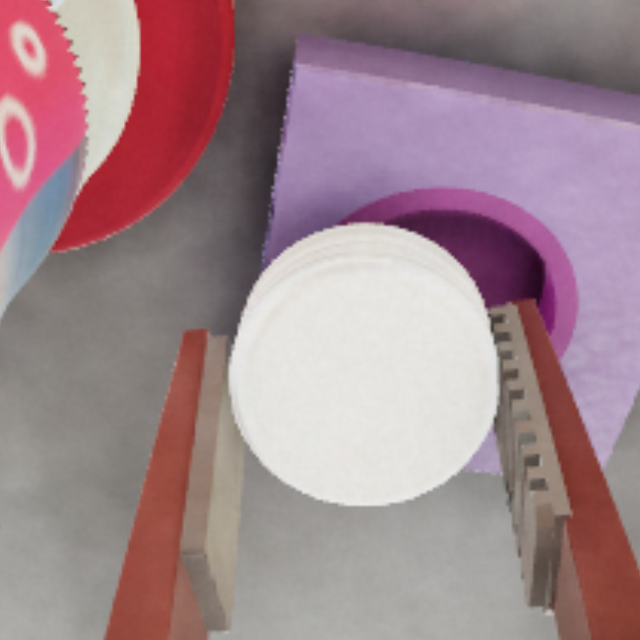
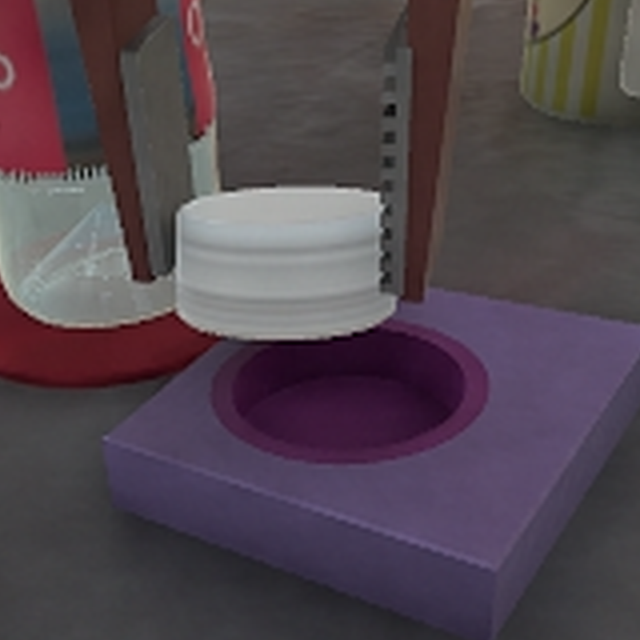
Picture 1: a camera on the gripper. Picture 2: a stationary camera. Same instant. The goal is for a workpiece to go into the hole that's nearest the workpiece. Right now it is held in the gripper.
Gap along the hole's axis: 12 mm
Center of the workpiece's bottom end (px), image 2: [284, 309]
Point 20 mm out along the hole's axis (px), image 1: [445, 389]
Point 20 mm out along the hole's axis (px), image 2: [344, 285]
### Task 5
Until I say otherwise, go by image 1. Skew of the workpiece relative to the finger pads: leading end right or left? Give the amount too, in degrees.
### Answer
Right, 1°
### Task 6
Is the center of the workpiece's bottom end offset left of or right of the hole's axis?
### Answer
Left
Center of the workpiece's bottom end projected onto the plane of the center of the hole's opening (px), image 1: [364, 301]
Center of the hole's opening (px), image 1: [436, 317]
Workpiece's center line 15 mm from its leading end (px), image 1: [364, 381]
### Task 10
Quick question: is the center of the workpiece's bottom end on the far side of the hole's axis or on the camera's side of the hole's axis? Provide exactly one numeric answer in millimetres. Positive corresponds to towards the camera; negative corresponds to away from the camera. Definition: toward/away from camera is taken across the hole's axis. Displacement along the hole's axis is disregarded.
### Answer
5
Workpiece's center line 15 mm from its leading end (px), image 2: [285, 227]
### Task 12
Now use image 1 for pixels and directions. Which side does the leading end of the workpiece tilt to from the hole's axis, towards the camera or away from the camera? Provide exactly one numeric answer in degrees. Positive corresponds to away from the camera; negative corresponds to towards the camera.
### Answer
13
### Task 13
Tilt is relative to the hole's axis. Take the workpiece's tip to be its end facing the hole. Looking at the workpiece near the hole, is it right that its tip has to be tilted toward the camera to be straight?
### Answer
Yes
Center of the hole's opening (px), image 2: [345, 383]
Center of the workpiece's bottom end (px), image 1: [365, 342]
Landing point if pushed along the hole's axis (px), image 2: [287, 365]
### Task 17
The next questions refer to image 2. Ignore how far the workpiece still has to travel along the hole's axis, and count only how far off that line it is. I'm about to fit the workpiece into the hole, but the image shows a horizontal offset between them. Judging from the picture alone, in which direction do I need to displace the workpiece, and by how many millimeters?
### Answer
Right, 11 mm.
